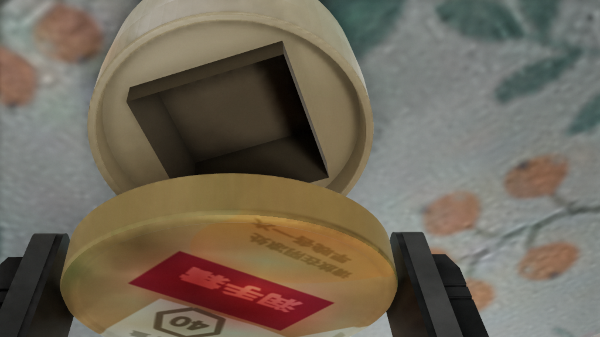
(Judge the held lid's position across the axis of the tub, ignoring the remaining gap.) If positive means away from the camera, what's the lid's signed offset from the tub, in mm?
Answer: +19.8 mm

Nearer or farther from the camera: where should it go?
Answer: nearer

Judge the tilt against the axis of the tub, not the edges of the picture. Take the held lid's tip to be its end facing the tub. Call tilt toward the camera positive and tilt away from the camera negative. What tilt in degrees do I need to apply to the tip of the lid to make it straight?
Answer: -15°

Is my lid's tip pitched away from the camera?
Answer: No.

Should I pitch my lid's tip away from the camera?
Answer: Yes.
